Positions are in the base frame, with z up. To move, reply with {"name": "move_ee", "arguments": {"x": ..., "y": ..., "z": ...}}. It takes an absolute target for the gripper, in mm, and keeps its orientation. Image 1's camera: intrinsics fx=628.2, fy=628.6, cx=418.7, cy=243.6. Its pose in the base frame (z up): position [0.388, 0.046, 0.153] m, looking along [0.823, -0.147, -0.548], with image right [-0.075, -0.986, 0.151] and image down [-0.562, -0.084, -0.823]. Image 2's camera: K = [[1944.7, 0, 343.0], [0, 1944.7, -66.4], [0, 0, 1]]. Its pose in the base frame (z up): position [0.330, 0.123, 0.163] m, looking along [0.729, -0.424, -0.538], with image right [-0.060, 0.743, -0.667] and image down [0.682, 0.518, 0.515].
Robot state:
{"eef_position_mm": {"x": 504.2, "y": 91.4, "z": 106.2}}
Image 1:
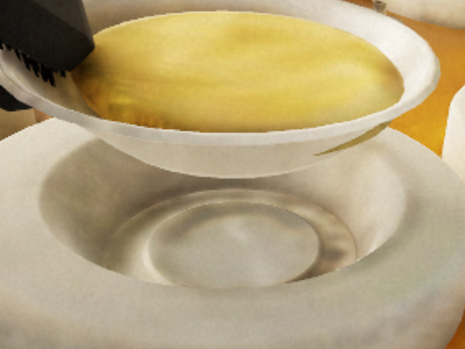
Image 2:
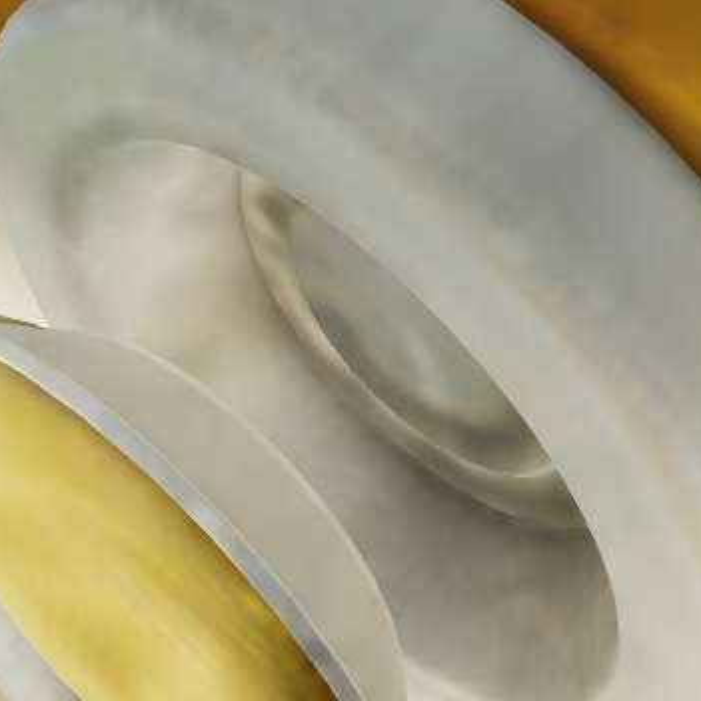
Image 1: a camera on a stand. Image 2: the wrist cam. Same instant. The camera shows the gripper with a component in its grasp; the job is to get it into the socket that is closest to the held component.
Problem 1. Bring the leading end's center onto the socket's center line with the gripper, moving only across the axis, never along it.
{"name": "move_ee", "arguments": {"x": 505.1, "y": 92.5, "z": 106.2}}
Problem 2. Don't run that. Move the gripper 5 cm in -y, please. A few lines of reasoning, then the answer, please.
Now at {"x": 504.2, "y": 91.4, "z": 106.2}
Move by {"x": 0.0, "y": -50.0, "z": 0.0}
x: 504.2 + 0.0 = 504.2
y: 91.4 - 50.0 = 41.4
z: 106.2 + 0.0 = 106.2
Final answer: {"name": "move_ee", "arguments": {"x": 504.2, "y": 41.4, "z": 106.2}}
